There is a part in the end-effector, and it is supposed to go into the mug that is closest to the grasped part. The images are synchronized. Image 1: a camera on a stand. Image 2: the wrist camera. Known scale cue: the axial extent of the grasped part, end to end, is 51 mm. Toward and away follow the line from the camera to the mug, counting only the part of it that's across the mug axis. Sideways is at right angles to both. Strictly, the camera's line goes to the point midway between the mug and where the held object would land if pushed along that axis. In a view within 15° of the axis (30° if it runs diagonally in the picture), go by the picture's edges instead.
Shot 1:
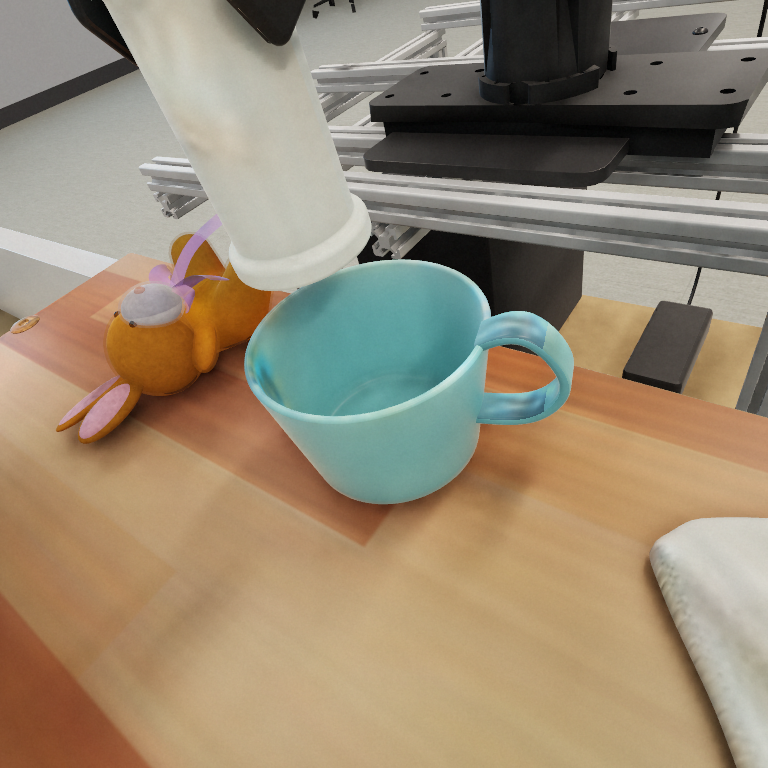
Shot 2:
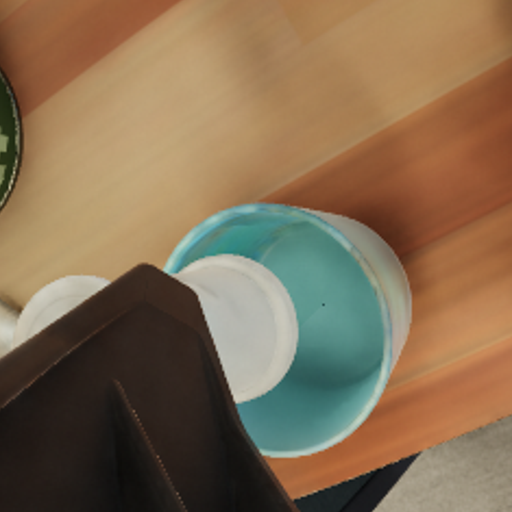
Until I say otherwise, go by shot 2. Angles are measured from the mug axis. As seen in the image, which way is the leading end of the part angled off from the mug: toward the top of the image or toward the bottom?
bottom

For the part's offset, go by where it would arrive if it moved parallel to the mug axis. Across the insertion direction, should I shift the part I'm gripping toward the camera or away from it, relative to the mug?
I should shift it away from the camera.

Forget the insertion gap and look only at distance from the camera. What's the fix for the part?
Move it away from the camera.

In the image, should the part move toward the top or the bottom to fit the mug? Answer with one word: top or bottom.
bottom
